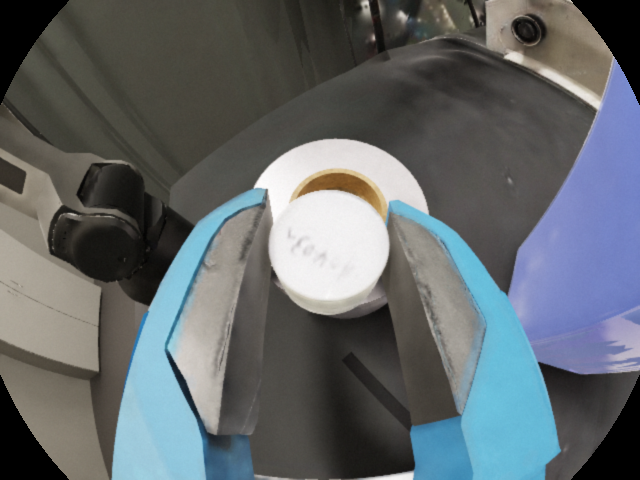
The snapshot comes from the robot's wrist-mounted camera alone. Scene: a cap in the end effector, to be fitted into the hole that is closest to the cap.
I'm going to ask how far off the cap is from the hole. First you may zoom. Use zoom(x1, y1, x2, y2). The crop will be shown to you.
zoom(170, 80, 550, 460)
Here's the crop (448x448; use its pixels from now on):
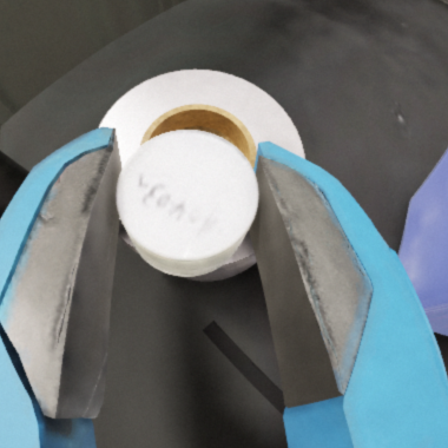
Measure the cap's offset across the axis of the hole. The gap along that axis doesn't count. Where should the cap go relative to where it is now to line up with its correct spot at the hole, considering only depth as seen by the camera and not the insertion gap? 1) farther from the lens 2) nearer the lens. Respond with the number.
1
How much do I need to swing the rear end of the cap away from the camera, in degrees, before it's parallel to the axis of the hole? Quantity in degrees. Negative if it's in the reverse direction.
-6.1
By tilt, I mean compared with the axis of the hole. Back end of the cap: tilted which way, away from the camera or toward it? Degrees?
Away from the camera, 6.1°
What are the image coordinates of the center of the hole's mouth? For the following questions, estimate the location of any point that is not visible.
(197, 153)
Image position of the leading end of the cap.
(187, 216)
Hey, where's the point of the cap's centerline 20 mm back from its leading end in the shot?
(187, 193)
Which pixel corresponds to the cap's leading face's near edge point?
(185, 276)
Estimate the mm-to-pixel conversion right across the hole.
2.6
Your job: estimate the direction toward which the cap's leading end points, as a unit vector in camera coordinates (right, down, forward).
[0.03, 0.42, 0.91]
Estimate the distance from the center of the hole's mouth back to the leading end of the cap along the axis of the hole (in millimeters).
6.2 mm
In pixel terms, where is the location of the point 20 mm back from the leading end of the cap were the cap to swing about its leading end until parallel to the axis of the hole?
(186, 200)
